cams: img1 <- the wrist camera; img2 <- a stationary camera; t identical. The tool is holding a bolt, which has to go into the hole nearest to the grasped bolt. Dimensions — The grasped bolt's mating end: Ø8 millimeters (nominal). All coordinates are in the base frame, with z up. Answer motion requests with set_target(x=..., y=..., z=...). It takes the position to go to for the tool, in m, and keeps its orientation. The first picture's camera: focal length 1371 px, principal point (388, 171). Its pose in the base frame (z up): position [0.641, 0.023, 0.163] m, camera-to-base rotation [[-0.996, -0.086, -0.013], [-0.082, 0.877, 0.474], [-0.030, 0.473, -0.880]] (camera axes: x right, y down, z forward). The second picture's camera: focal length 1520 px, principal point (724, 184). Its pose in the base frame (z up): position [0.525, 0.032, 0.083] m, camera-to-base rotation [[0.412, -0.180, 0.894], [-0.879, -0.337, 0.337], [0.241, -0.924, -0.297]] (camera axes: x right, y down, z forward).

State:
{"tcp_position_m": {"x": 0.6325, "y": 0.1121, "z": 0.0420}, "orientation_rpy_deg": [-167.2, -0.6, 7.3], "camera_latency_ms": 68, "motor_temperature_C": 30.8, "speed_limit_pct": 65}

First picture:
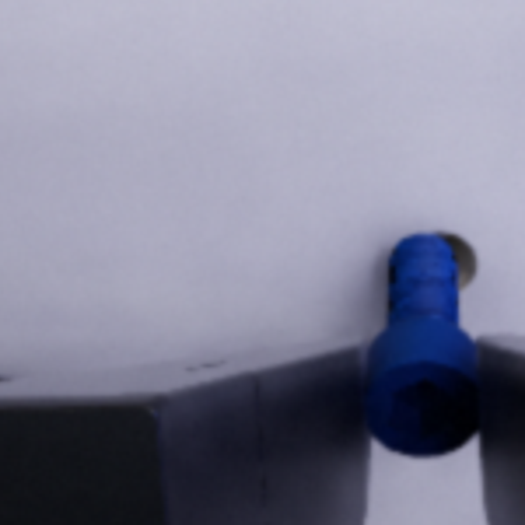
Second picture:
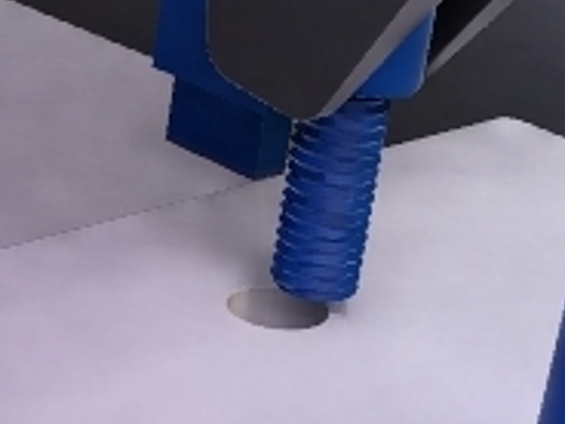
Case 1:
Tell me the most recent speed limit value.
65%
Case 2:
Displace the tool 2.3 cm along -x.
set_target(x=0.6095, y=0.1121, z=0.0420)
